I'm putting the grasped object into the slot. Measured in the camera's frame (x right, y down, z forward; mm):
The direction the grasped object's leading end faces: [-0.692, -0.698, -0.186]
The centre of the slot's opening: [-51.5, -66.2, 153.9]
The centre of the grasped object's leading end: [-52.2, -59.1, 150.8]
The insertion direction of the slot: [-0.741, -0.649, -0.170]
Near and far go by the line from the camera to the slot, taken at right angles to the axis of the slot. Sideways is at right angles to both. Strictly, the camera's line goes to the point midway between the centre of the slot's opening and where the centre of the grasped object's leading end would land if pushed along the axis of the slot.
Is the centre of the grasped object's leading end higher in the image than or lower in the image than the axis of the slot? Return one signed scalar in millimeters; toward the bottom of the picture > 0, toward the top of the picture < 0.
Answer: 5.5

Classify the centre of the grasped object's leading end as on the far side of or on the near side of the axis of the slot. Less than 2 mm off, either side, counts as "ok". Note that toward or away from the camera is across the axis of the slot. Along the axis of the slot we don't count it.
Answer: near side

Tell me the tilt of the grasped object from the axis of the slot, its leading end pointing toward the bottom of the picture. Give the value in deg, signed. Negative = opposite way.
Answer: -4
